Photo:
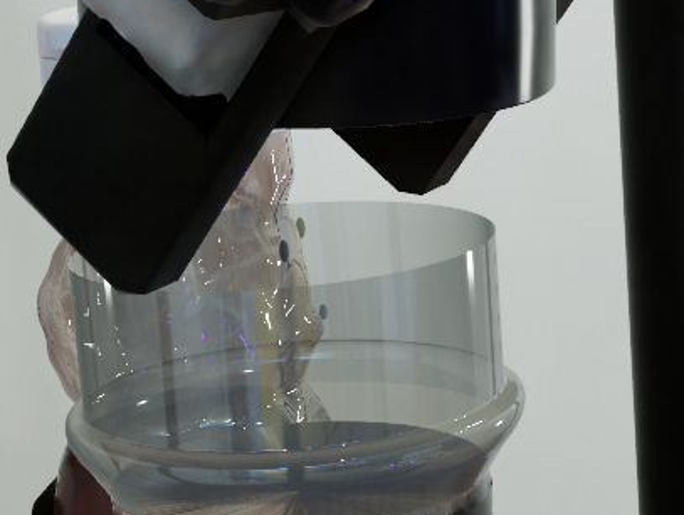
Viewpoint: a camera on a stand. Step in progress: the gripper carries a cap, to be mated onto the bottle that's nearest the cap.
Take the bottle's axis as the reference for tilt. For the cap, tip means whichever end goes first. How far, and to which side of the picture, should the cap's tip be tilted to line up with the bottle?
3° to the right

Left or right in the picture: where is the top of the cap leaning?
Right

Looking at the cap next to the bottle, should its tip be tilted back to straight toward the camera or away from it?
Its tip should be tilted back toward the camera.

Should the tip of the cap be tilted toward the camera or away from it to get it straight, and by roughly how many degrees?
Toward the camera, 2°
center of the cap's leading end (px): x=316, y=85
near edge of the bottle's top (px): x=295, y=457
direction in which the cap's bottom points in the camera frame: [0.03, 0.97, 0.26]
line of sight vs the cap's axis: 80°
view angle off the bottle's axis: 75°
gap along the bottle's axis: 3.4 cm
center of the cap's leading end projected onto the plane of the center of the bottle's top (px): x=339, y=387
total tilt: 4°
